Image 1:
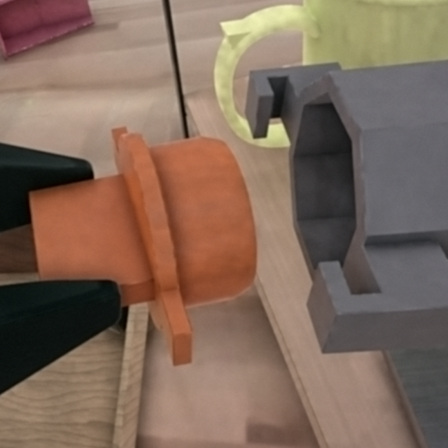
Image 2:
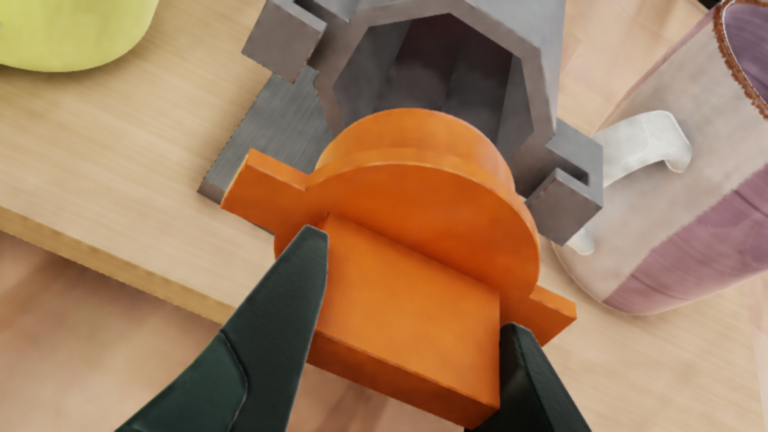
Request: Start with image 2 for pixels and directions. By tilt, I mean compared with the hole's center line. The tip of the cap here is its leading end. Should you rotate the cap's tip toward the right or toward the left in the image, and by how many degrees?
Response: Toward the right, 7°
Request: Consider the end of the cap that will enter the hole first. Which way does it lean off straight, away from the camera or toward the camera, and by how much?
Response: Toward the camera, 4°
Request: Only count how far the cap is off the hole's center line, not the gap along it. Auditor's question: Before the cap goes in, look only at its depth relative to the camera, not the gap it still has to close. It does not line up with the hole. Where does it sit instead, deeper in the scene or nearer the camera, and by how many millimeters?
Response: Deeper in the scene, 5 mm
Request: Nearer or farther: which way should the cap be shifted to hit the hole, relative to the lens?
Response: Nearer
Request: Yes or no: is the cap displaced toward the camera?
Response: No
